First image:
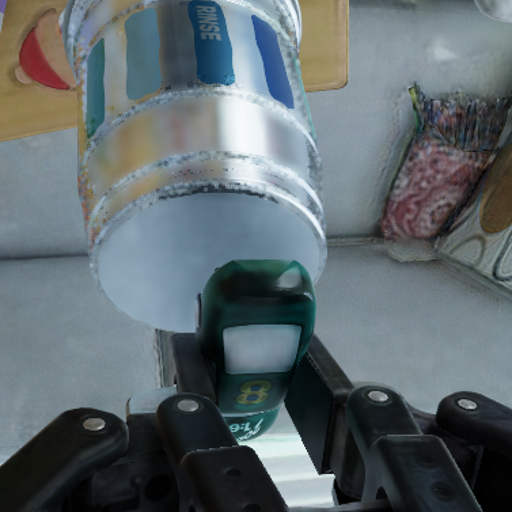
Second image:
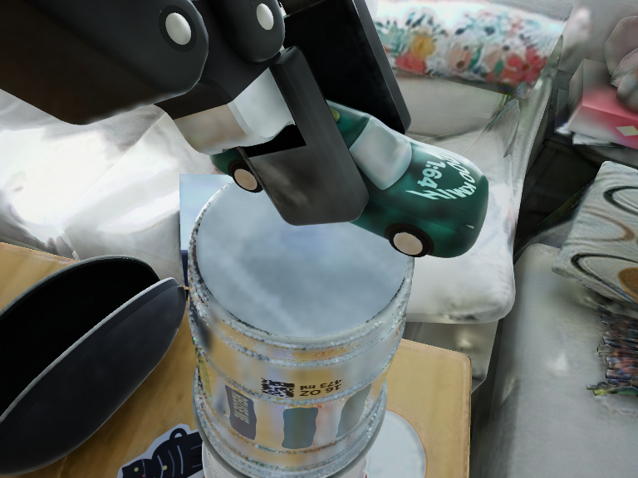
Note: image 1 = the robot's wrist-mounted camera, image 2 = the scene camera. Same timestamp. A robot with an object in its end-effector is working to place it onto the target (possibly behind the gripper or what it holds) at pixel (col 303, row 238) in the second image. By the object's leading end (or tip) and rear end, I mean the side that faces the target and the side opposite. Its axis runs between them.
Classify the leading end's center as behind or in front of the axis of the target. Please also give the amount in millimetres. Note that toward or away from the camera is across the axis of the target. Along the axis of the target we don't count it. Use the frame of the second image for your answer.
4.0 mm behind
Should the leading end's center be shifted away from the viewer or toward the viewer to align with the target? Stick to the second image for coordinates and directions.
Toward
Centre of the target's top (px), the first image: [210, 271]
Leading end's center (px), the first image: [238, 344]
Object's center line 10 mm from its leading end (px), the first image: [243, 377]
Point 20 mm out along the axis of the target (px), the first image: [216, 332]
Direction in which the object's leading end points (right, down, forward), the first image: [-0.04, -0.80, 0.59]
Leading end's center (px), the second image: [341, 186]
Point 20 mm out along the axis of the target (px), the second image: [306, 192]
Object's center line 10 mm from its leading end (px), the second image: [345, 157]
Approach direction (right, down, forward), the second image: [-0.07, 0.60, 0.80]
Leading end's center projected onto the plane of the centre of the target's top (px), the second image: [333, 231]
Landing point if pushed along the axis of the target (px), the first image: [231, 286]
